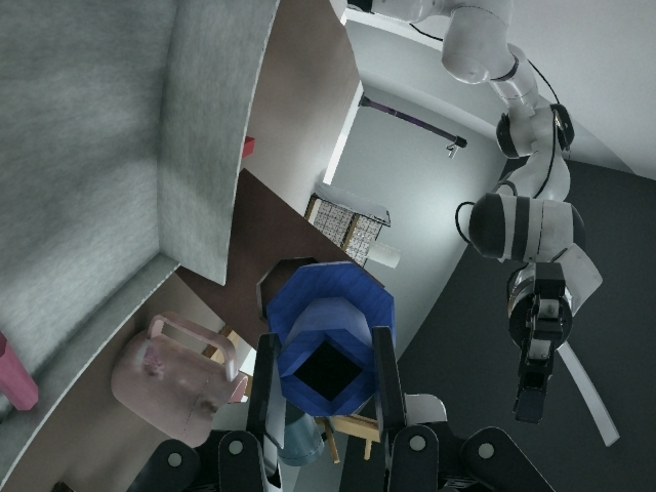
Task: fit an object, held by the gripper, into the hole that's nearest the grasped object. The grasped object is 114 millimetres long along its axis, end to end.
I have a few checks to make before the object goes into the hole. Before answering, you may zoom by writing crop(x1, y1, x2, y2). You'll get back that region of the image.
crop(210, 250, 440, 480)
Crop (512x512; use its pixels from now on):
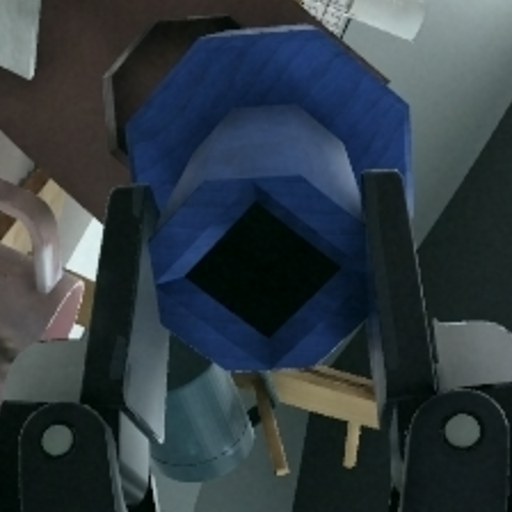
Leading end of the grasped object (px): (275, 118)
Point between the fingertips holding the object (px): (258, 206)
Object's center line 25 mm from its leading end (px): (273, 138)
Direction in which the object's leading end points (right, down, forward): [0.04, -0.03, 1.00]
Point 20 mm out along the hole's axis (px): (188, 116)
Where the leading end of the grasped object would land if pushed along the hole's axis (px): (274, 115)
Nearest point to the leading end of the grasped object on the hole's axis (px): (192, 113)
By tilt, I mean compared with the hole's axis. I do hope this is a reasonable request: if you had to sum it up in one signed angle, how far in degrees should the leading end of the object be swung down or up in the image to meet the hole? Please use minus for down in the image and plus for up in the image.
-6°
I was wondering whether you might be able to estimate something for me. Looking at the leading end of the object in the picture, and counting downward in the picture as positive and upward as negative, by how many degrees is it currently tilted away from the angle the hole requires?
-6°
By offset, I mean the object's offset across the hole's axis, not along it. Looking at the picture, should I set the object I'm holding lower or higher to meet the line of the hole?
higher
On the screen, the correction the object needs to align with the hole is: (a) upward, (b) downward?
(a) upward
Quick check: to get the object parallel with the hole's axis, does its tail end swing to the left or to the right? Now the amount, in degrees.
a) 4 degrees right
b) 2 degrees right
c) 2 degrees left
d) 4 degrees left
b
